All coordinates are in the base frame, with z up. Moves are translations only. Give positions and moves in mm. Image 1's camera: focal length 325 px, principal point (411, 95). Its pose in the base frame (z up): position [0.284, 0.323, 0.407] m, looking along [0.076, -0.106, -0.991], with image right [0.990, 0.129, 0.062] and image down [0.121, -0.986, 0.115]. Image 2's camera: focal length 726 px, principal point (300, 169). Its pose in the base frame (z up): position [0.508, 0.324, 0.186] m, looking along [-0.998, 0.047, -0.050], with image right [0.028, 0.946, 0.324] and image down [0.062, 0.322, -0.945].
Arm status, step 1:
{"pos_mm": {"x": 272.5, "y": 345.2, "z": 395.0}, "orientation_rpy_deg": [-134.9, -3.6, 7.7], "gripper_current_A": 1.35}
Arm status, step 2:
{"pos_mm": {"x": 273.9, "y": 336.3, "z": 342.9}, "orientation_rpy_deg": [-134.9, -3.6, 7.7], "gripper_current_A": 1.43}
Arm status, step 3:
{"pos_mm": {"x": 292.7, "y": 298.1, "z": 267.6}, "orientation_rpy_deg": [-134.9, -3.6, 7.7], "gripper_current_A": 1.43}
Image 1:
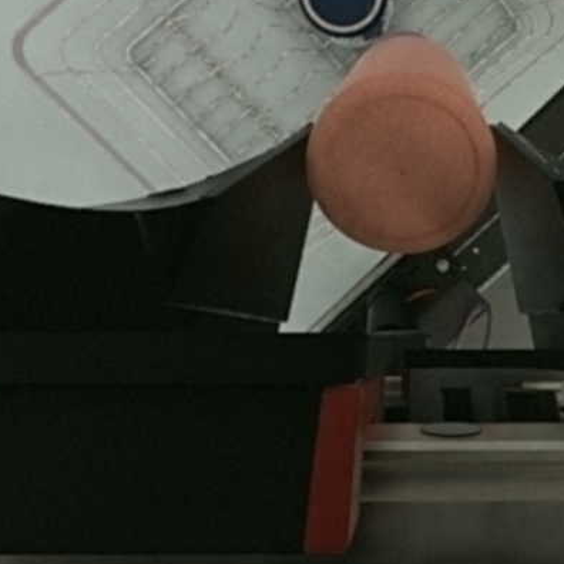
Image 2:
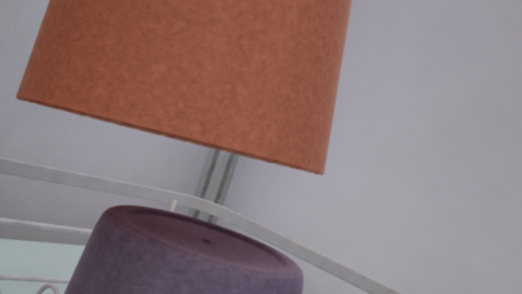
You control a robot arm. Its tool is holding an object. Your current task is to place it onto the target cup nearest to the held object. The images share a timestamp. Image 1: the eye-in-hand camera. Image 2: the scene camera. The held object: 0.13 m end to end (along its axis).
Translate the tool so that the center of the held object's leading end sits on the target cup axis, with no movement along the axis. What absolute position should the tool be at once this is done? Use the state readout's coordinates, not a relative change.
{"x": 292.4, "y": 315.8, "z": 267.6}
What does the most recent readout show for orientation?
[-134.9, -3.6, 7.7]
